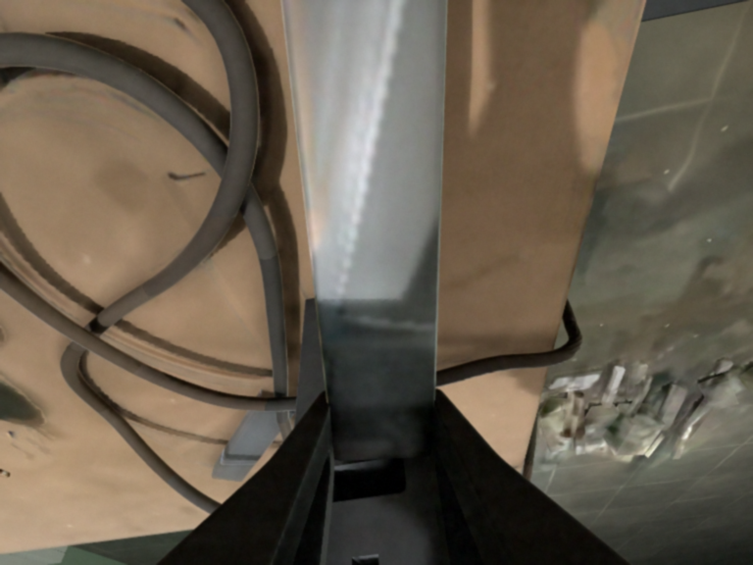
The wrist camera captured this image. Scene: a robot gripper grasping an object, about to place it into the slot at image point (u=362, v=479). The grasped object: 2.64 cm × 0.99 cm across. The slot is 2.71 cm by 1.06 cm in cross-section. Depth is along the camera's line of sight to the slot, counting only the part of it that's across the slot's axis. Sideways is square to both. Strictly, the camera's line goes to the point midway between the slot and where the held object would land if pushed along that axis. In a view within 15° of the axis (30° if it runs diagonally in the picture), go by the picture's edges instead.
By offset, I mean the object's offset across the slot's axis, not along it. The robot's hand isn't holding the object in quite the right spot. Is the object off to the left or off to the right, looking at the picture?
It's off to the right.

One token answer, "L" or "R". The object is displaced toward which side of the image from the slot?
R

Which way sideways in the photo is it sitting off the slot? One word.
right

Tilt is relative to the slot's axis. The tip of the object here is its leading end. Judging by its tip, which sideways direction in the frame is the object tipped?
Left

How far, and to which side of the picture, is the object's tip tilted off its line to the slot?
18° to the left

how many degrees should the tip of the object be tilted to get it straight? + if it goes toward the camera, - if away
-14°

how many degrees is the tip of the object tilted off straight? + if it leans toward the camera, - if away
+14°

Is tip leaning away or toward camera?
toward
